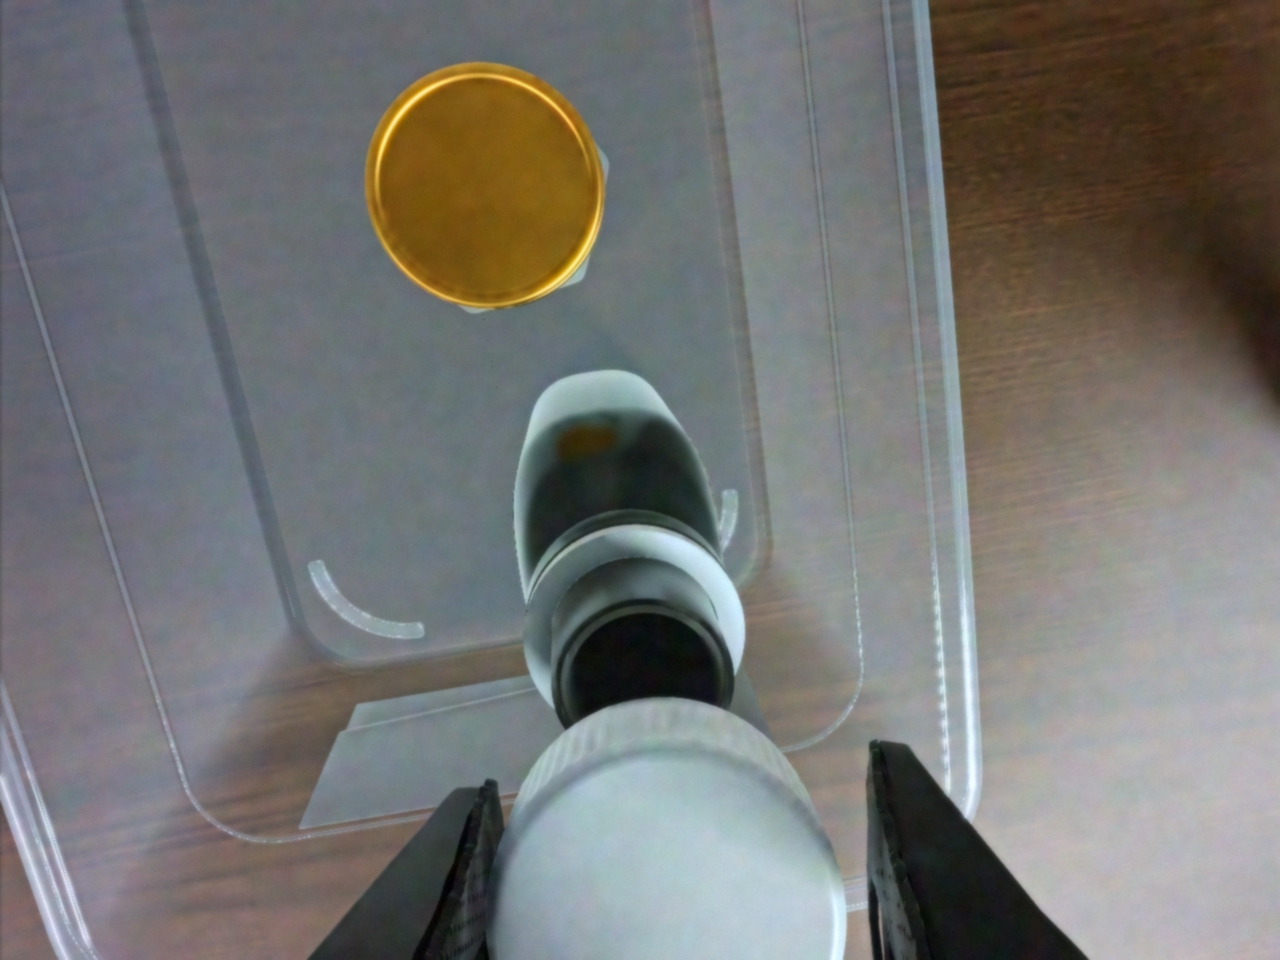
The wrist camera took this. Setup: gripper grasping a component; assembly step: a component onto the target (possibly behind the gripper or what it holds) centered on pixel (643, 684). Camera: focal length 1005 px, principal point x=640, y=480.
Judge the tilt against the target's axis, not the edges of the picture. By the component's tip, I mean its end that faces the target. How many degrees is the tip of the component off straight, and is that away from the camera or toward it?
13.6°, away from the camera
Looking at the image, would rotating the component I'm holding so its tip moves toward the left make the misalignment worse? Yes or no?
No
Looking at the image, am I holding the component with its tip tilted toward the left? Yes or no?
No
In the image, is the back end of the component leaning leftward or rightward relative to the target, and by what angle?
Leftward, 2.3°
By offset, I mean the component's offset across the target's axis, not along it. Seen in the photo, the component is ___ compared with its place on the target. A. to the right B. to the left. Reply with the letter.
B
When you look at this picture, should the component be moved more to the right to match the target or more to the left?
right
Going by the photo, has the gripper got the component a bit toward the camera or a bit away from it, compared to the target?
A bit away from the camera, 5.8 mm.
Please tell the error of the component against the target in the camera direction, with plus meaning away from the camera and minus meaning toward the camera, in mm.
+5.8 mm
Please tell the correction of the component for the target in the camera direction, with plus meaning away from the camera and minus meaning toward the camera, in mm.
-5.8 mm
